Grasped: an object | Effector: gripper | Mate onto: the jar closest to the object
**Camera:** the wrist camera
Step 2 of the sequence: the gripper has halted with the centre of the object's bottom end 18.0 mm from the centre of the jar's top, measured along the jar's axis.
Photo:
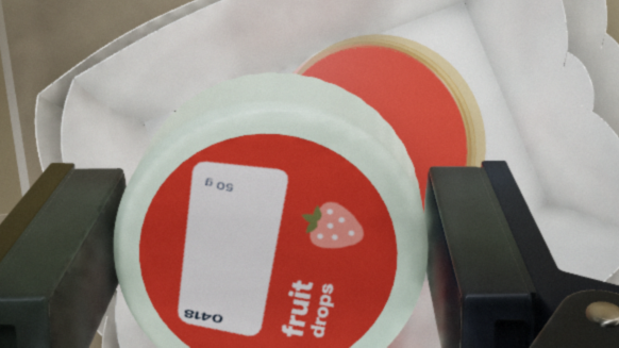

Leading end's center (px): (277, 209)
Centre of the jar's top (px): (380, 140)
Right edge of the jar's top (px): (487, 140)
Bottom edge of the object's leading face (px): (278, 339)
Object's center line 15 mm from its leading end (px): (271, 249)
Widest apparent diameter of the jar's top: 221 px
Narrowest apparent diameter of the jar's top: 212 px
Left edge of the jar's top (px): (271, 139)
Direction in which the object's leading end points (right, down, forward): [0.00, -0.17, 0.98]
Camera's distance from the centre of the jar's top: 18.9 cm
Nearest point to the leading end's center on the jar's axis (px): (393, 135)
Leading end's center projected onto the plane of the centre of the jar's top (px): (275, 207)
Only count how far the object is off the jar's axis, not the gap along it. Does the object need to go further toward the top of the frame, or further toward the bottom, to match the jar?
Further toward the top
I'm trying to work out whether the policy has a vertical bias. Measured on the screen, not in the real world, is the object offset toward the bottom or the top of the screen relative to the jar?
Bottom
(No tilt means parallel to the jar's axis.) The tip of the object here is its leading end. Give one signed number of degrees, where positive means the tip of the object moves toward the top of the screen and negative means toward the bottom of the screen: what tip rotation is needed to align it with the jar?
-25
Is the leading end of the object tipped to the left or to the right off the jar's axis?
Right
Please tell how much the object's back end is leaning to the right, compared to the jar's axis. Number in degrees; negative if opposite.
-5
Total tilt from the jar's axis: 26 degrees
